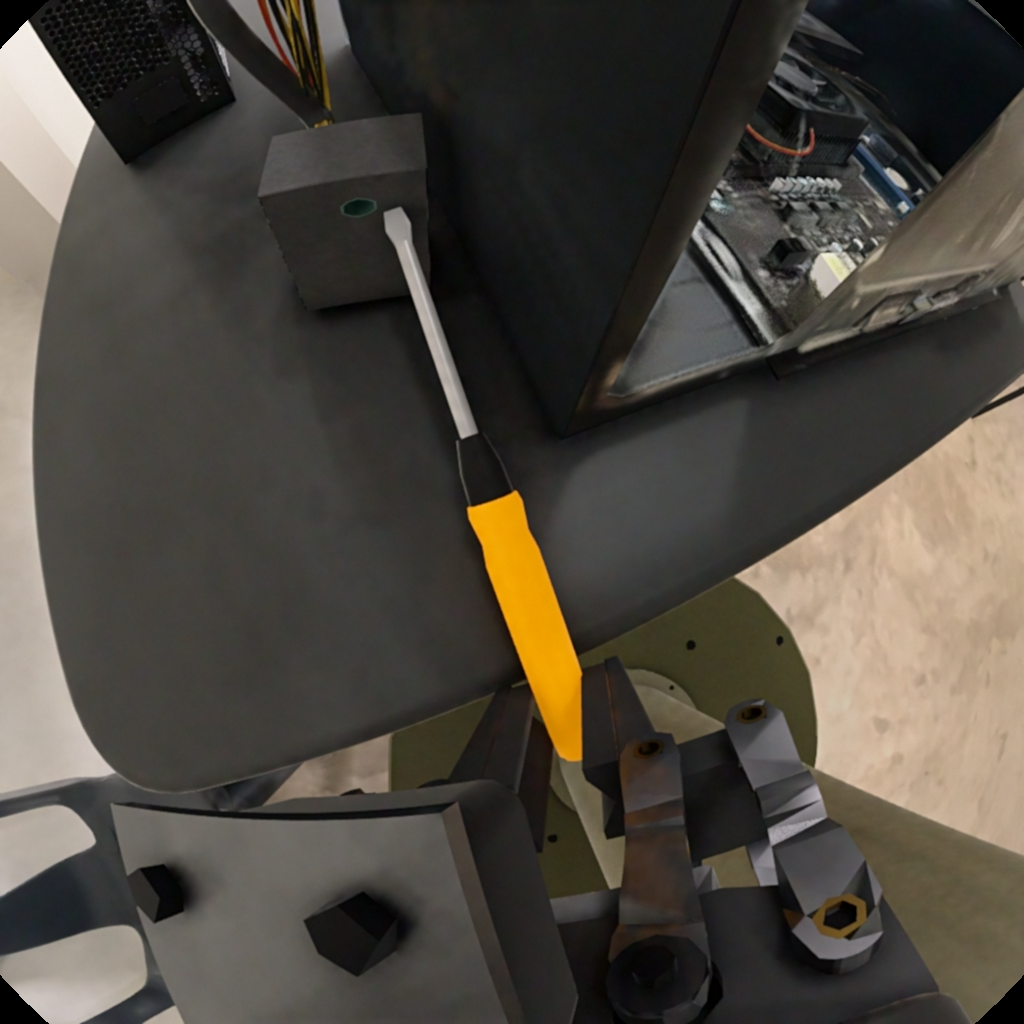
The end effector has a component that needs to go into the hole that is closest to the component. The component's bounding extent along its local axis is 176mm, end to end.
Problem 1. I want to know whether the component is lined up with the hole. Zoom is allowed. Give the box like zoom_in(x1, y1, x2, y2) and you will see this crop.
zoom_in(340, 150, 490, 300)
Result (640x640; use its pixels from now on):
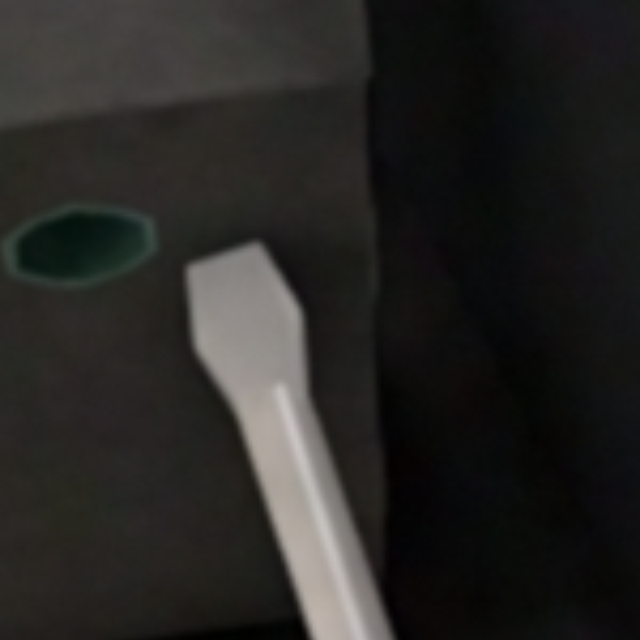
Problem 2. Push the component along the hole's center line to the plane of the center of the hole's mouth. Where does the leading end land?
(222, 236)
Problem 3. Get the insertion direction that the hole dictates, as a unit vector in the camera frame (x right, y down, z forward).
[-0.16, -0.97, 0.17]
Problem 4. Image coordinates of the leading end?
(223, 257)
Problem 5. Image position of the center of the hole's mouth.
(79, 246)
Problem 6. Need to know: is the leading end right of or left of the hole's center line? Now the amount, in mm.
right, 10 mm
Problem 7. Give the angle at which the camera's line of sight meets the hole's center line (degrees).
42 degrees
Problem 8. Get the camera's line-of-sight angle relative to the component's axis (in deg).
58 degrees
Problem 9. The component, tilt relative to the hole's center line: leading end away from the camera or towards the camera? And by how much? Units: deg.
towards, 14 degrees
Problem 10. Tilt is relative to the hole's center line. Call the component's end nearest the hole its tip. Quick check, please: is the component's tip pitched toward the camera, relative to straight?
Yes
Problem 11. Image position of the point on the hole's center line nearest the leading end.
(78, 267)
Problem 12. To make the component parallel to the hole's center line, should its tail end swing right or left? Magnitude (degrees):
left, 13 degrees
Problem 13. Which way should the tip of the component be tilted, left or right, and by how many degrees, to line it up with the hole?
Right, 13 degrees
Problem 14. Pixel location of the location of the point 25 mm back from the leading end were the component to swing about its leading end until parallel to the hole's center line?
(237, 514)
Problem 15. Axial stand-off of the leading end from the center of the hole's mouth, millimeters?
2 mm
